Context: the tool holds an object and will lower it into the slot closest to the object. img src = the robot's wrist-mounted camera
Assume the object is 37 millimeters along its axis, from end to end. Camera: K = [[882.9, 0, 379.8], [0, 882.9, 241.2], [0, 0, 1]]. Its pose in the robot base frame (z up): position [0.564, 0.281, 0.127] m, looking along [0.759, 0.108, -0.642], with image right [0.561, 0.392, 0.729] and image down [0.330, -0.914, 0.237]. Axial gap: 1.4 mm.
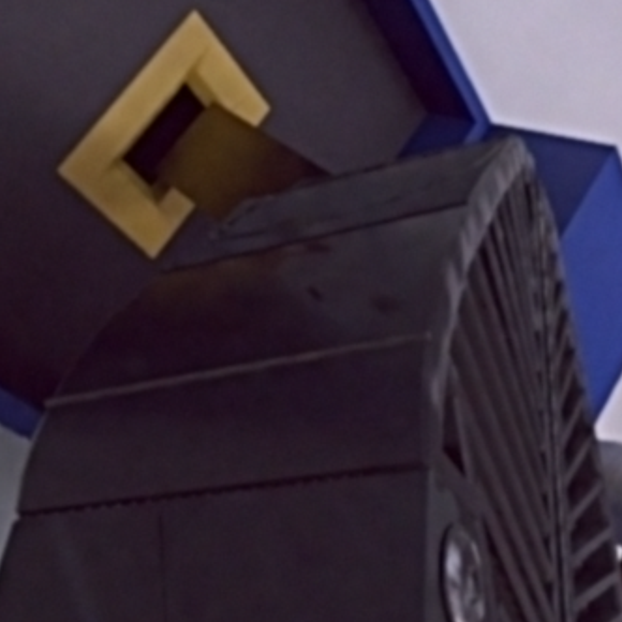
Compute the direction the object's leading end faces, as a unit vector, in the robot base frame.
[0.04, 0.20, -0.98]
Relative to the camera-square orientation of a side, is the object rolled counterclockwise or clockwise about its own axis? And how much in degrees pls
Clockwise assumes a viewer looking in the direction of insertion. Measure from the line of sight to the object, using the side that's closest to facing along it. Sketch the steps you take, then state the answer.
Across its leading end, its midline runs from [164, 180] to [223, 110]
Square to the camera, that would run from [167, 182] to [220, 107]
So it's rolled about 6° clockwise
Answer: Clockwise, 6°
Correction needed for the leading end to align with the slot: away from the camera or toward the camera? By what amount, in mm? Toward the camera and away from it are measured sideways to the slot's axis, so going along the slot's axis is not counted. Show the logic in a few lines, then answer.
Leading end at [194, 145], slot at [174, 136]
Gap along the axis ≈ 1.4 mm
Pushed straight in, it lands at [187, 143]
Its miss has a component of 14.4 px away from the camera
Scale that way ≈ 6.69 px/mm
Offset = 14.4 / 6.69 = 2.2 mm
Answer: Toward, 2.2 mm
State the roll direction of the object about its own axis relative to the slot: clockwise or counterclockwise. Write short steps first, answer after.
Across its leading end, its midline runs from [164, 180] to [223, 110]
Matched to the slot, that would run from [161, 177] to [226, 113]
So it's rolled about 6° counterclockwise
Answer: Counterclockwise
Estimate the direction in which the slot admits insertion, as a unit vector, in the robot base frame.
[0.00, 0.00, -1.00]
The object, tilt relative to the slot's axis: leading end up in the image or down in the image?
Up
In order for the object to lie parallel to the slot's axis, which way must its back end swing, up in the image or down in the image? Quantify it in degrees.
Up, 11°
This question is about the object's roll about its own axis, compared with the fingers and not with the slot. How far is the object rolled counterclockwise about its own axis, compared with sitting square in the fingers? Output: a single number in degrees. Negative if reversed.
8
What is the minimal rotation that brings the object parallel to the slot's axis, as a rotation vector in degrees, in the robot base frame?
[-11, 2, 0]
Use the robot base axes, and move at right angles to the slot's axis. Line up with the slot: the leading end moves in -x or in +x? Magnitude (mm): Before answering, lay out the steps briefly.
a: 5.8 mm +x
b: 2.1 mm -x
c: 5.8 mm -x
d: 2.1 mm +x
Move down in the image ≈ -0.4 mm, along [0.21, -0.98, 0.00]
Move away from the camera ≈ -2.1 mm, along [0.98, 0.21, 0.00]
x: -0.4 × 0.21 + -2.1 × 0.98 = -2.1 mm
Answer: b
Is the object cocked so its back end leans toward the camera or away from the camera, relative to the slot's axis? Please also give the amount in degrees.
Toward, 4°
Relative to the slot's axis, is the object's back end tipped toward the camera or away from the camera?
Toward
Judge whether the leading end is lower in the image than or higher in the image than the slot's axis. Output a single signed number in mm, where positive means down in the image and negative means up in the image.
0.4
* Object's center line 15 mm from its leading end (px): [257, 188]
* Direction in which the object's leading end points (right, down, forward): [-0.62, -0.40, 0.68]
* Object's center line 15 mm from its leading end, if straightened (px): [272, 167]
